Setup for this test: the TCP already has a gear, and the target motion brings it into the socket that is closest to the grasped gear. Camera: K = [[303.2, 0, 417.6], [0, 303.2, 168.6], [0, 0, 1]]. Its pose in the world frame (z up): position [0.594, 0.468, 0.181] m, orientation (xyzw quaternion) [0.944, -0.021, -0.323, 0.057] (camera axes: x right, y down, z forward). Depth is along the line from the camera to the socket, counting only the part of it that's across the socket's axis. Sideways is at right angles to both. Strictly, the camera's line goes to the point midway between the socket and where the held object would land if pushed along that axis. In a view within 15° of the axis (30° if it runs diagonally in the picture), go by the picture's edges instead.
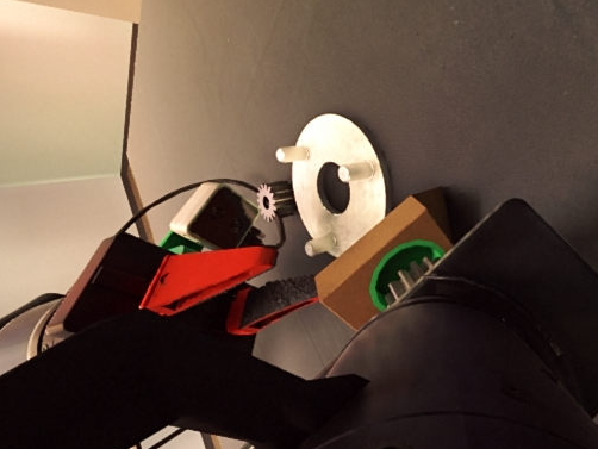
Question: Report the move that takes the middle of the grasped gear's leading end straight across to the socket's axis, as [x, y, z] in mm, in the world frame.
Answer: [-0.9, 0.8, 1.9]

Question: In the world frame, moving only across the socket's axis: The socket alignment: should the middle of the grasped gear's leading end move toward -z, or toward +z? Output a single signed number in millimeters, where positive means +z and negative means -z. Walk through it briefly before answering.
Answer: Move to the right ≈ -1.4 mm, along [0.50, 0.47, -0.72]
Move away from the viewer ≈ -1.8 mm, along [0.07, -0.86, -0.50]
z: -1.4 × -0.72 + -1.8 × -0.5 = 1.9 mm
Answer: +1.9

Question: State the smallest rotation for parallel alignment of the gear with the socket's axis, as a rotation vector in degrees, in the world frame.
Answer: [-4, -2, 7]

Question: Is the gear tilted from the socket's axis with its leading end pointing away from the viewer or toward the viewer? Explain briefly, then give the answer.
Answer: If it were straight, the gear would be seen about 44° from end-on
It's seen about 52° from end-on
Its back end leans 52 - 44 = 8° away from the viewer, so its leading end points toward the viewer
Answer: Toward
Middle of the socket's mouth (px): (411, 279)
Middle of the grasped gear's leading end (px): (419, 286)
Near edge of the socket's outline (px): (394, 254)
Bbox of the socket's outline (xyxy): [376, 245, 444, 311]
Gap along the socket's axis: 7.0 mm
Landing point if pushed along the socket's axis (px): (414, 279)
